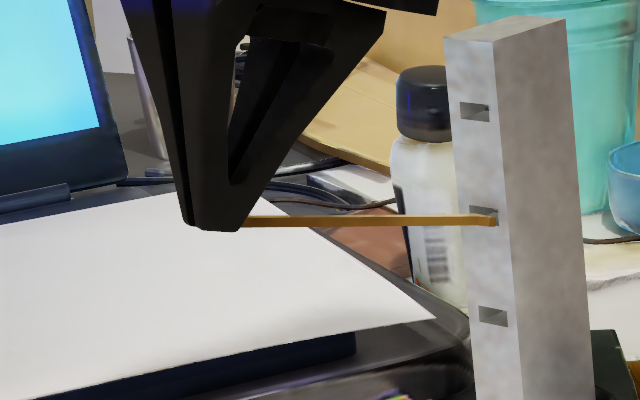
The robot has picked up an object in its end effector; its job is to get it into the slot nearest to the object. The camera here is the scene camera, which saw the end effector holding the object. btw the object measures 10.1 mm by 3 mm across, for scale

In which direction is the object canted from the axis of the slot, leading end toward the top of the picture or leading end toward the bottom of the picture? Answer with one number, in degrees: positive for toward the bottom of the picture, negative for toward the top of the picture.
+15
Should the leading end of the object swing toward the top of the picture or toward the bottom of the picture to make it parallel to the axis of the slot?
up
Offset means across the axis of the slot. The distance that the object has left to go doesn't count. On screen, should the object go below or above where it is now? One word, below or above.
above
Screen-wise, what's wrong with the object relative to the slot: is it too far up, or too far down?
It's too far down on the screen.
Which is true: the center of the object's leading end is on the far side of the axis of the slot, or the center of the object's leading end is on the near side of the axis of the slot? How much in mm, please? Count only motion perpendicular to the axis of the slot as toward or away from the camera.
near side, 3.1 mm
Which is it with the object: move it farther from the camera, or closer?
Move it farther from the camera, 3.1 mm.
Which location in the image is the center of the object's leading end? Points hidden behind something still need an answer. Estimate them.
x=485, y=219
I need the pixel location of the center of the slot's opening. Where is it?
x=483, y=215
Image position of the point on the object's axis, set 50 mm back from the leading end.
x=373, y=220
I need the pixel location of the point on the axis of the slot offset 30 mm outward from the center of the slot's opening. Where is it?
x=422, y=239
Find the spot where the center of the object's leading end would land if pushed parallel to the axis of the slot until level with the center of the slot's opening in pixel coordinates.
x=491, y=217
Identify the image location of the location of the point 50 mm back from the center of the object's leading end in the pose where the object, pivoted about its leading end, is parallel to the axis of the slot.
x=380, y=261
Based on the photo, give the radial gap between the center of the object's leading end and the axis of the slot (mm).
3.5 mm
